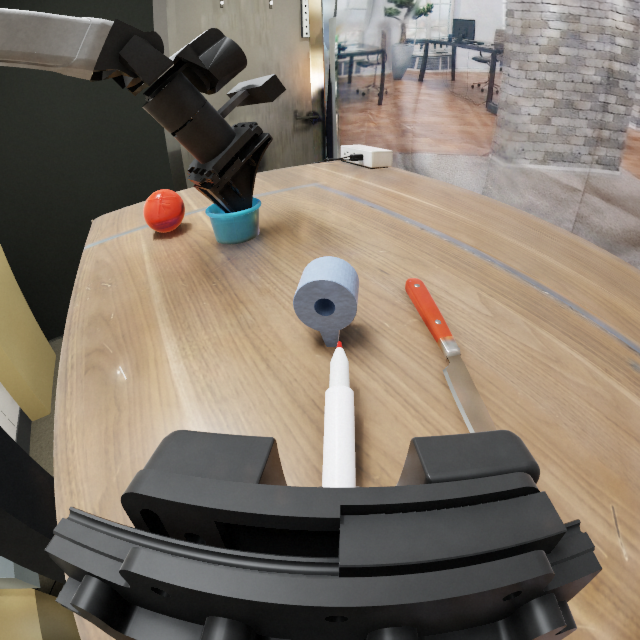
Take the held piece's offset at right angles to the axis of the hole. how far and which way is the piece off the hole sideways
13.5 mm right

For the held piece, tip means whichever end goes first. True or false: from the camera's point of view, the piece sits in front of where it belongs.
False

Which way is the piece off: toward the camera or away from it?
Away from the camera, 6.0 mm.

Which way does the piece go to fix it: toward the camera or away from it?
Toward the camera, 6.0 mm.

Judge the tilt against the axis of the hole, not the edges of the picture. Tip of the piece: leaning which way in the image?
Left

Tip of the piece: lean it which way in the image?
Right

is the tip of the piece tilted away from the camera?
no

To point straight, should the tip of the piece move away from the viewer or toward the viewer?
away

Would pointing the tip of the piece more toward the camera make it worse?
Yes
